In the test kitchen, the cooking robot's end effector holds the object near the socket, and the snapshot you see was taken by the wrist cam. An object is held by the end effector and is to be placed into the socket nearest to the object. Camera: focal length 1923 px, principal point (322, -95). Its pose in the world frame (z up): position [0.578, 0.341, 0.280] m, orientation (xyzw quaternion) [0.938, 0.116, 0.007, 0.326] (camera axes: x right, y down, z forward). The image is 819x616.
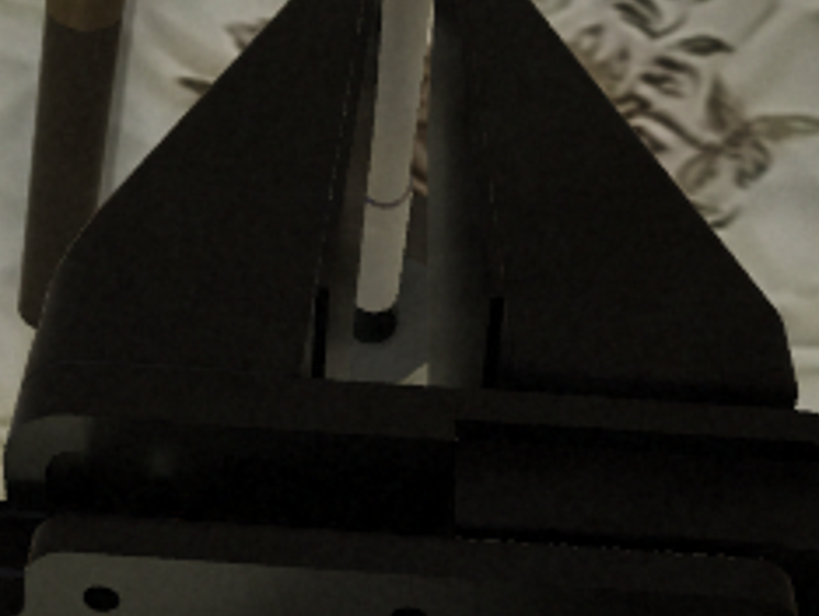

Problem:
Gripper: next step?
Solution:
Swing the object's rear end 6.1° down in the image, pivoting on its leading end. Then push it straight in.
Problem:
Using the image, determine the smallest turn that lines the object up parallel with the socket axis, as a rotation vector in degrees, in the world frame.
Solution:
[6, 1, 1]
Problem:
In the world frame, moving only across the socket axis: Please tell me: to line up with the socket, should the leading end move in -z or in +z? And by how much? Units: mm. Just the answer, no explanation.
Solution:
0 mm
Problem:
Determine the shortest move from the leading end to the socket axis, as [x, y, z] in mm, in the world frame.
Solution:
[-0.1, -0.2, 0.3]
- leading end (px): (373, 288)
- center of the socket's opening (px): (371, 315)
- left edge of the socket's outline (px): (342, 315)
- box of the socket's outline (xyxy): [342, 287, 399, 344]
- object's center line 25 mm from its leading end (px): (378, 238)
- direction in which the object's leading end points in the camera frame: [-0.01, 0.49, 0.87]
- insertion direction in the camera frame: [0.01, 0.39, 0.92]
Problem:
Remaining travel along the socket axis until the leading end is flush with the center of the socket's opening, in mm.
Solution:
Can't tell exactly from nearly end-on: roughly 15 to 51 mm. A side view would settle it.
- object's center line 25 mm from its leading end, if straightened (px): (375, 255)
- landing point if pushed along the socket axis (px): (372, 313)
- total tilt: 6.2°
